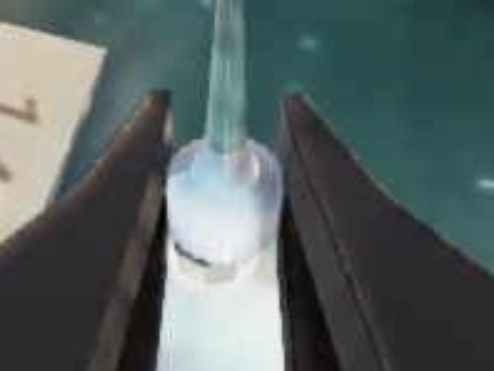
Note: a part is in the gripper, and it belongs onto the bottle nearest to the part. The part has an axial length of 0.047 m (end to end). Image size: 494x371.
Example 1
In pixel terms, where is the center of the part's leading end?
[223, 217]

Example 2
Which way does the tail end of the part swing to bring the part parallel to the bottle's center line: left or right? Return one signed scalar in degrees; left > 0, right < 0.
1.2

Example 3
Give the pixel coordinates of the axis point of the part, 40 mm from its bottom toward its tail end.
[228, 14]

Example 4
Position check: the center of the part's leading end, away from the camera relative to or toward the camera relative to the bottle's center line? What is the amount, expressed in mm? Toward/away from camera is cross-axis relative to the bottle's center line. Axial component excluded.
away, 0.3 mm

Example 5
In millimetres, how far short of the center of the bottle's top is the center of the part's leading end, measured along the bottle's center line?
3.1 mm

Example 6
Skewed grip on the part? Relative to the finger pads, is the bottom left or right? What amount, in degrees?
right, 0.7°

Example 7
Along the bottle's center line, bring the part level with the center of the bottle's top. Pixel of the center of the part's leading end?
[223, 226]

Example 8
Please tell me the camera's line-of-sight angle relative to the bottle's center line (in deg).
26.1°

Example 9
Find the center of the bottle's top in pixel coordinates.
[210, 229]

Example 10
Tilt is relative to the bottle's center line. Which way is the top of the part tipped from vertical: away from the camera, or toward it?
away

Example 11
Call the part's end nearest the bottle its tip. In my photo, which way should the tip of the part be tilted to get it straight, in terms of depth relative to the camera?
Away from the camera
